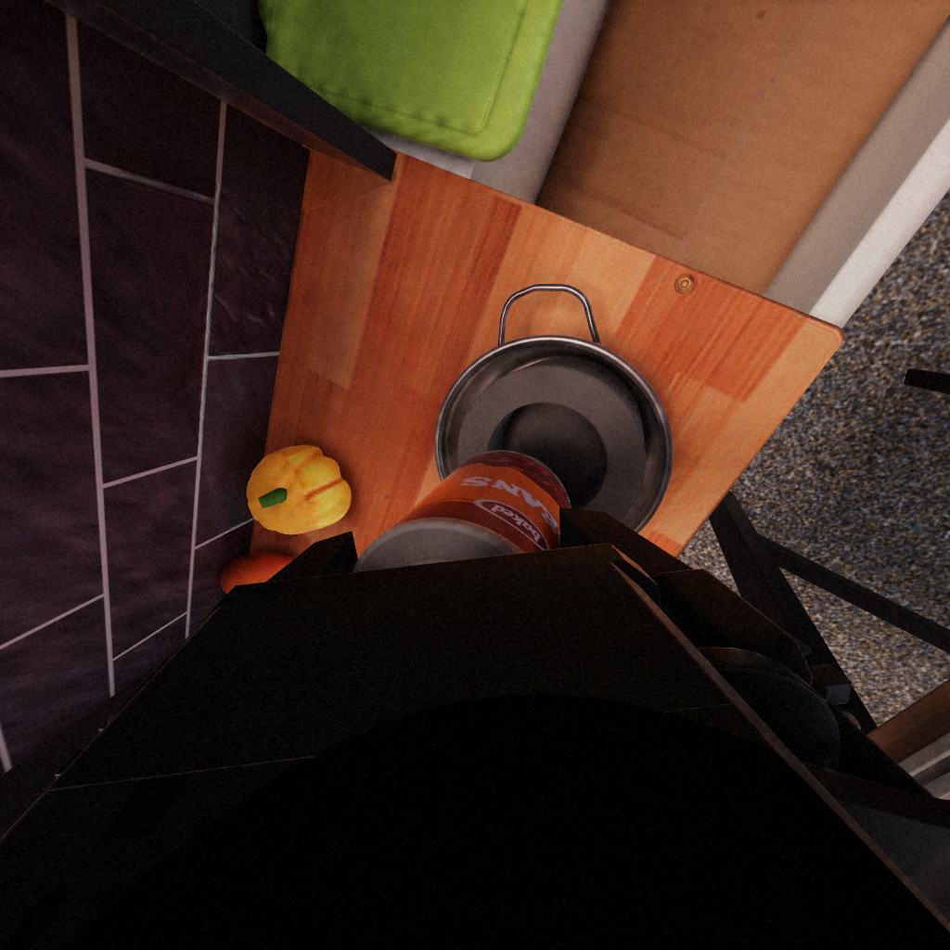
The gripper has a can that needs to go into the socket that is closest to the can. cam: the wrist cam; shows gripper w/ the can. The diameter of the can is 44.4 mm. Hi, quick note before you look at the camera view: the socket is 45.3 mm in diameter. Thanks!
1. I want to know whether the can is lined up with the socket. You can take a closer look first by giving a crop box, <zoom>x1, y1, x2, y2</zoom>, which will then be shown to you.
<zoom>440, 350, 740, 650</zoom>
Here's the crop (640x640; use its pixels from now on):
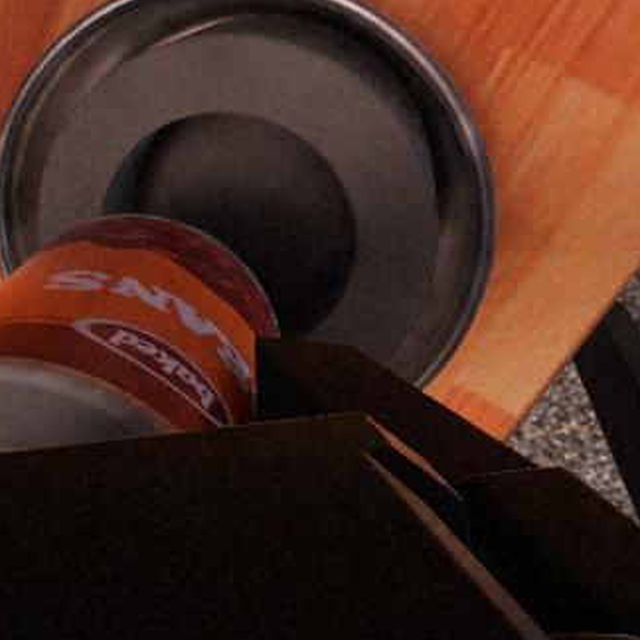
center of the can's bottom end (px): (138, 349)
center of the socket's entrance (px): (221, 239)
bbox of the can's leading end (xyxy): [6, 212, 282, 475]
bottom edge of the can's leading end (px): (133, 474)
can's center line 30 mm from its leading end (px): (94, 435)
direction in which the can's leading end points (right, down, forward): [0.25, -0.27, 0.93]
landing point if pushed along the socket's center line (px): (175, 293)
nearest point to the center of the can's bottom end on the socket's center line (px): (191, 289)
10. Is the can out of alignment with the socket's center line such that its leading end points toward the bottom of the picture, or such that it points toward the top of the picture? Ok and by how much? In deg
down, 3.6°
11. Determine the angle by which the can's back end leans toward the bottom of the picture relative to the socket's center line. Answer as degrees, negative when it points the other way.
-3.6
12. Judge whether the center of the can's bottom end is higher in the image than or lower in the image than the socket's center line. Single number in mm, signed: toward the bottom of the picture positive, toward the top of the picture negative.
+11.4
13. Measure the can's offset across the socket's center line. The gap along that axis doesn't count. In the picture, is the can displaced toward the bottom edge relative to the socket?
Yes
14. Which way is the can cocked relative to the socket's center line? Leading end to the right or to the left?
left
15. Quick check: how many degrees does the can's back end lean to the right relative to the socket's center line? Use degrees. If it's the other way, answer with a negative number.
+4.9
